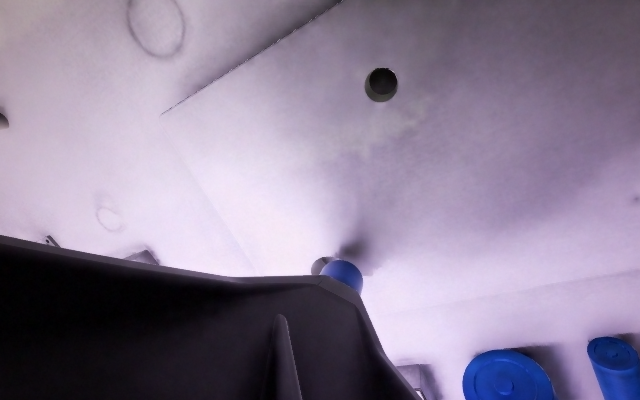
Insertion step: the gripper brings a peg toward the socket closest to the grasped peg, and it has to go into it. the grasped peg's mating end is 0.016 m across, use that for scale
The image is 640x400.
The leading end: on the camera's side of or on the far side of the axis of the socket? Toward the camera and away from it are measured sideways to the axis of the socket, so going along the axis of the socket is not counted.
camera's side
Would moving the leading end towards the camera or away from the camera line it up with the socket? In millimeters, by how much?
away, 5.4 mm
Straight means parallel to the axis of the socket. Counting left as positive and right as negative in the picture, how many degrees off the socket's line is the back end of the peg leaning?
4°
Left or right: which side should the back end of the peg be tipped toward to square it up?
Right
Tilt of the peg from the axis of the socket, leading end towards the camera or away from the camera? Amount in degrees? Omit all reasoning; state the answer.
away, 16°
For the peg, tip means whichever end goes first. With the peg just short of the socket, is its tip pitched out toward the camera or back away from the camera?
Back away from the camera
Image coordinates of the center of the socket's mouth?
(331, 274)
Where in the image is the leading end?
(341, 280)
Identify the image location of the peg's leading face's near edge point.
(347, 260)
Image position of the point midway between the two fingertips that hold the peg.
(322, 308)
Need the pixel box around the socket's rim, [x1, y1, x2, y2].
[311, 257, 352, 290]
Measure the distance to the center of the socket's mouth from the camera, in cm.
12.6 cm
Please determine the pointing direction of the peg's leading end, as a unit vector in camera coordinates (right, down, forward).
[0.24, -0.18, 0.95]
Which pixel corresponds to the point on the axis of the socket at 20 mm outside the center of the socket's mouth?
(320, 312)
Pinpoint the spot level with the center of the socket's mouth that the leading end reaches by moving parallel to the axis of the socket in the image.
(344, 267)
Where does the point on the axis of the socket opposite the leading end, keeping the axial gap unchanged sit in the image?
(327, 287)
